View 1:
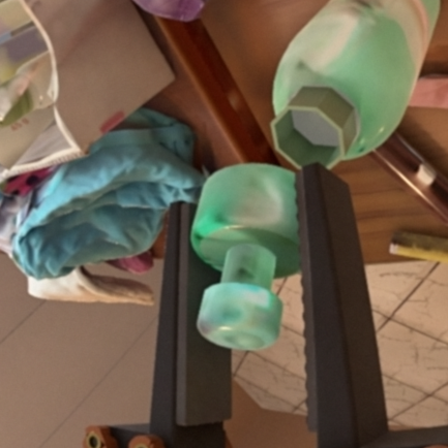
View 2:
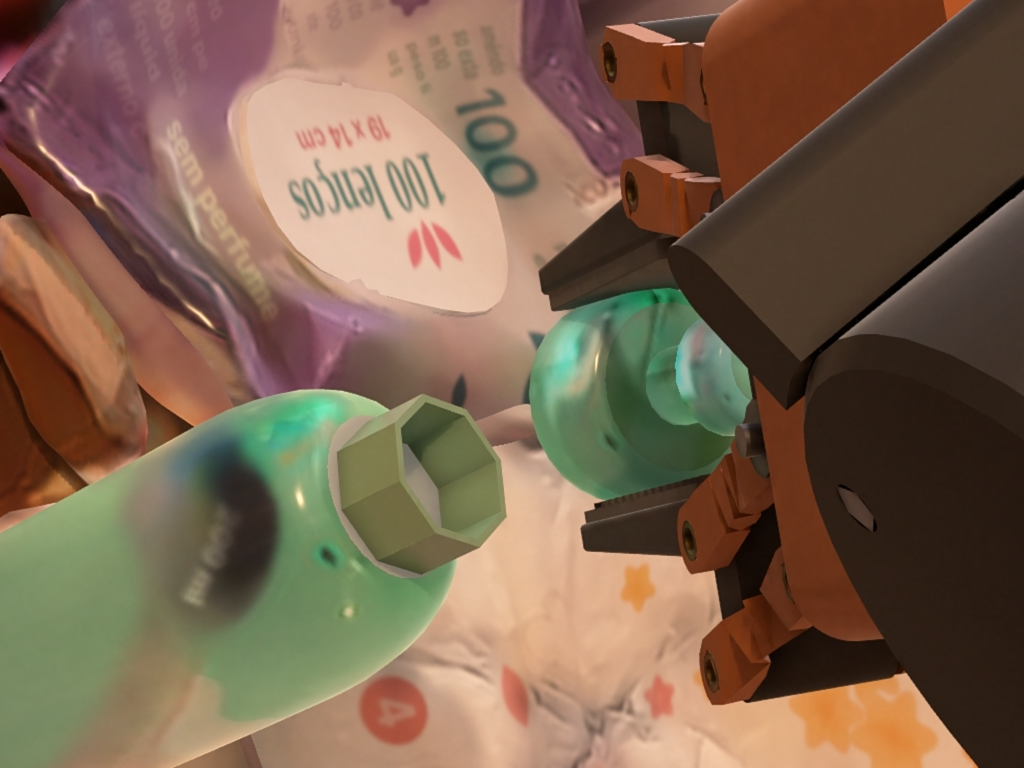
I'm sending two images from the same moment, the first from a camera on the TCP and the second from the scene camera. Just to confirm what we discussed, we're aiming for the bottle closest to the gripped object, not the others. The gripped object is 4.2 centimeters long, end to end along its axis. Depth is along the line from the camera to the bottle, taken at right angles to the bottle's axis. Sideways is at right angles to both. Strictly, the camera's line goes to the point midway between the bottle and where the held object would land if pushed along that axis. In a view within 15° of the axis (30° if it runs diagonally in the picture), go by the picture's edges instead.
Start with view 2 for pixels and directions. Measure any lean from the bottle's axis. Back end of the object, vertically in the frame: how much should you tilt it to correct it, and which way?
7.0°, up
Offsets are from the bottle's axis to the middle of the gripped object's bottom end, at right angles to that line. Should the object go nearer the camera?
Yes
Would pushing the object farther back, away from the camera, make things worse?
Yes
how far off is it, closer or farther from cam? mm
farther, 1 mm
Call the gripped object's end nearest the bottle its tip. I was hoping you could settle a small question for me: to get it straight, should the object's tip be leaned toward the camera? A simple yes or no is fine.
Yes
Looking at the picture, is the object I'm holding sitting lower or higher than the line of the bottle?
lower
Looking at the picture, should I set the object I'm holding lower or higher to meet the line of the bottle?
higher
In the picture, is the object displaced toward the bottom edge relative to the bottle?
Yes
